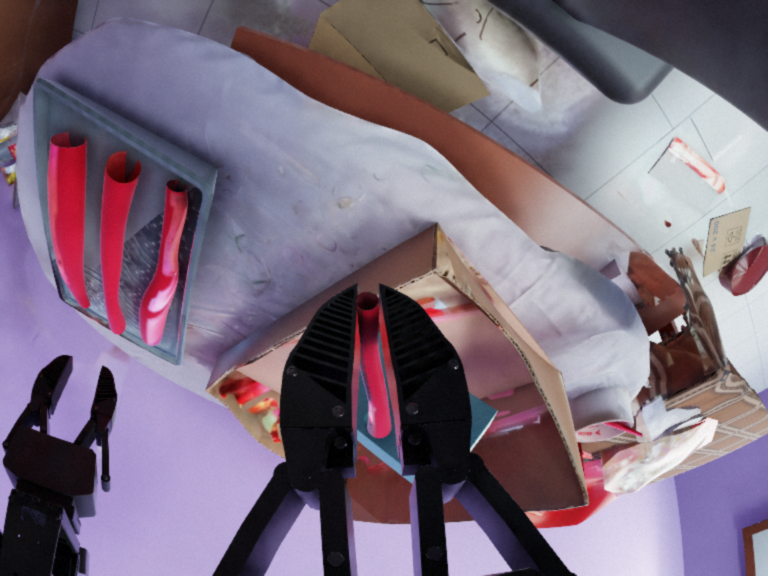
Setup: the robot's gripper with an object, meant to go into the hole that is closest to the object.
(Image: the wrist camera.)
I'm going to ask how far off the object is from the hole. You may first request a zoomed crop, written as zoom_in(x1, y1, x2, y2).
zoom_in(350, 390, 450, 490)
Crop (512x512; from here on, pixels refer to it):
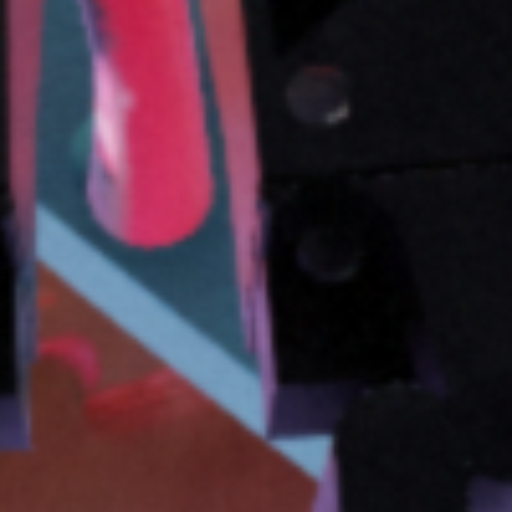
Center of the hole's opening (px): (134, 157)
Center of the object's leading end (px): (150, 190)
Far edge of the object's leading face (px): (142, 135)
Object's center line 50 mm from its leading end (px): (131, 32)
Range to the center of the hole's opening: 27.2 cm
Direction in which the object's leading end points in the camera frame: [0.03, 0.67, 0.74]
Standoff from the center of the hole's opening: 10.7 mm
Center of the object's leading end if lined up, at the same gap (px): (130, 128)
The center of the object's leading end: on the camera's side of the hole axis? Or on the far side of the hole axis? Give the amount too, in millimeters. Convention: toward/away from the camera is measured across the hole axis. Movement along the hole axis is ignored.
Camera's side, 9.5 mm
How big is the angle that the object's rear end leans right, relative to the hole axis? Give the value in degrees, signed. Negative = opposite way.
0
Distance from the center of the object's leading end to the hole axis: 9.6 mm
